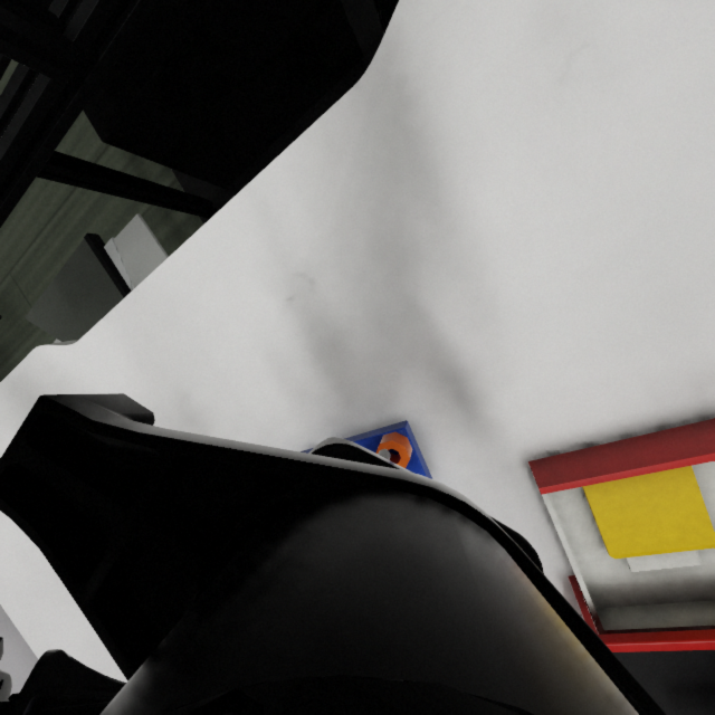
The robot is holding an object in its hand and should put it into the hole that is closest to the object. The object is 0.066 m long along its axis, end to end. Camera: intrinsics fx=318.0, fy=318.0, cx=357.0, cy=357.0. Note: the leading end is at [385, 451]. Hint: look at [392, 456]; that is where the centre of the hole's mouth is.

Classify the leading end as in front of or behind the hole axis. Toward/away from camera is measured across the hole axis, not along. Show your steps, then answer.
Leading end at [385, 451], hole at [392, 456]
Gap along the axis ≈ 10.8 mm
Pushed straight in, it lands at [389, 442]
Its miss has a component of 12.2 px toward the viewer
Scale that way ≈ 1.45 px/mm
Offset = 12.2 / 1.45 = 8.4 mm
So: In front
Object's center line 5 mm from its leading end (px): [383, 456]
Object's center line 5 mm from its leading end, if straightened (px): [383, 455]
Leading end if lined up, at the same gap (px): [388, 466]
